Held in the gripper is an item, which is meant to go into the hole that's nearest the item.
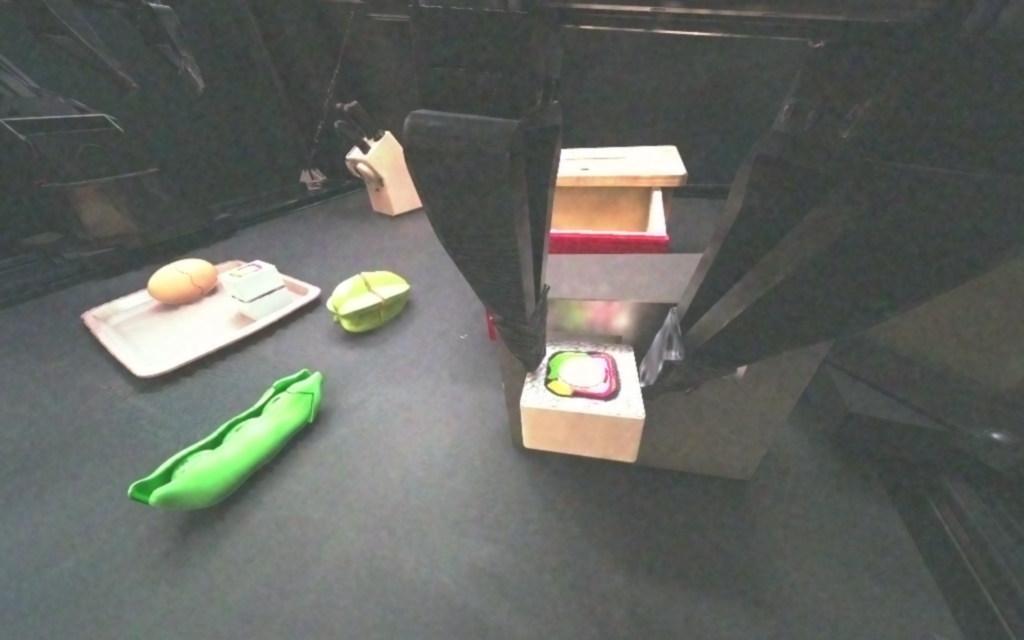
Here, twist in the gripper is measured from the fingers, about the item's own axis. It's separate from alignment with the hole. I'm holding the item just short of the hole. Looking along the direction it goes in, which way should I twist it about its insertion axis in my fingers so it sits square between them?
Clockwise
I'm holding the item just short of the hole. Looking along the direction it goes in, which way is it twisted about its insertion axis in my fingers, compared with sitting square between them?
Counterclockwise
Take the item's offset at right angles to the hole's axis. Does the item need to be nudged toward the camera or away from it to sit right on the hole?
Toward it
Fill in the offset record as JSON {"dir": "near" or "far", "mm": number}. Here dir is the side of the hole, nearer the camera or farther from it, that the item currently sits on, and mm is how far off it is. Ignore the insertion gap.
{"dir": "far", "mm": 1.1}
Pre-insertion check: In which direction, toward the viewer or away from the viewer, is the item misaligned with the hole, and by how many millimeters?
Away from the viewer, 1.1 mm
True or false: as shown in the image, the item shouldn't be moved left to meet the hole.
False
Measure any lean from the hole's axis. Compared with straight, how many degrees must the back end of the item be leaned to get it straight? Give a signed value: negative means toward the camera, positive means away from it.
+4°
